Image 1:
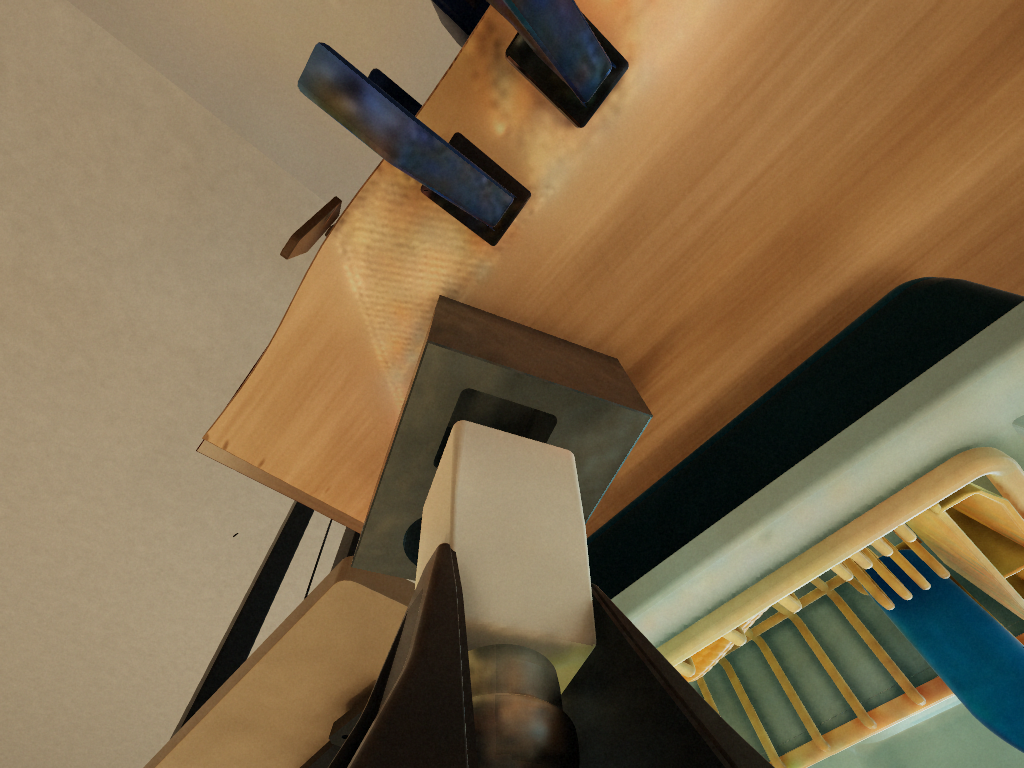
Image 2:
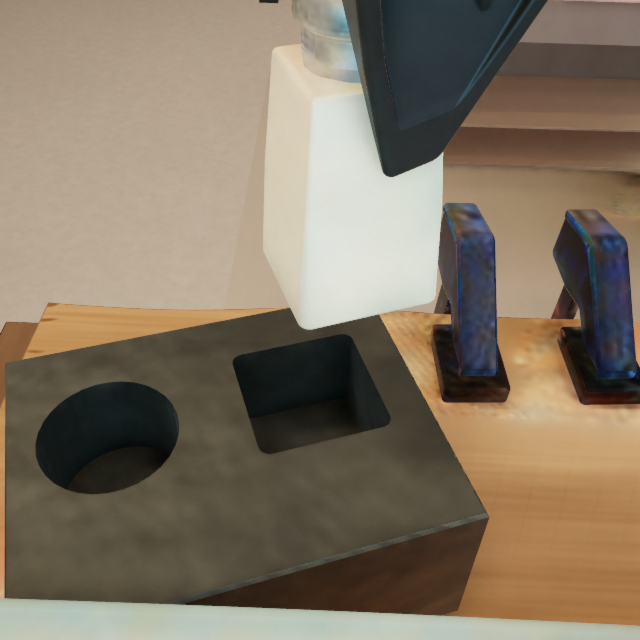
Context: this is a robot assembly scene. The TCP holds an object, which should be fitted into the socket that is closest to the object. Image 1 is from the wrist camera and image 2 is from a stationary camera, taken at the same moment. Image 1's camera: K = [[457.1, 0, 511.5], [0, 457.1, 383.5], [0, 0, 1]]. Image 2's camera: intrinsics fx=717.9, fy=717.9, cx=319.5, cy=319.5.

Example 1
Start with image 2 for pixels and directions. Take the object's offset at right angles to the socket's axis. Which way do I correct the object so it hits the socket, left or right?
left
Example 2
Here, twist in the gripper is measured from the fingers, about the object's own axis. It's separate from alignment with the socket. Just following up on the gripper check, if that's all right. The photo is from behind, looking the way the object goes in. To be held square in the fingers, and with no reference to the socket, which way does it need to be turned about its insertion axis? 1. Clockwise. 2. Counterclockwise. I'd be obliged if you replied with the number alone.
1
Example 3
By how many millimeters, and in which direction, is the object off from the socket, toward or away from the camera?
7.7 mm away from the camera
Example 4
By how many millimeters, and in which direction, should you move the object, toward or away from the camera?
7.7 mm toward the camera
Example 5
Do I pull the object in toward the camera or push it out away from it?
Pull it in toward the camera, 7.7 mm.
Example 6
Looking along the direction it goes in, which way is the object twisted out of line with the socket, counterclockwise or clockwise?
It's twisted 2° counterclockwise out of line.
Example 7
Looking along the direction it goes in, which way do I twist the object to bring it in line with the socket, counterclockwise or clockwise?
Twist it 2° clockwise.
